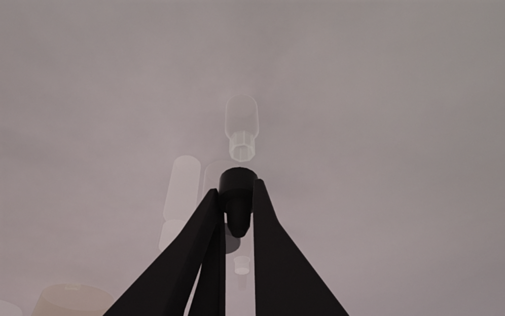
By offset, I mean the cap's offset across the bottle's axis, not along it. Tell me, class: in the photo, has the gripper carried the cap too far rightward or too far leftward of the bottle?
It has carried it too far leftward.
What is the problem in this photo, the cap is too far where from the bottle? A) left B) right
A
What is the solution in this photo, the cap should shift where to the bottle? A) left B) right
B
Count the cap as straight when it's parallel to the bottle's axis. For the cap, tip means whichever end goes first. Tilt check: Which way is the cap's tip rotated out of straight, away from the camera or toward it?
The tip is rotated 3° away from the camera.
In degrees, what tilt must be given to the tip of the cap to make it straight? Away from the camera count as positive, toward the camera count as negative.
-3°
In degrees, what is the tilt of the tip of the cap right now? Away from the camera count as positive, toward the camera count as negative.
+3°
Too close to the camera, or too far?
Too close.
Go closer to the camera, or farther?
Farther.
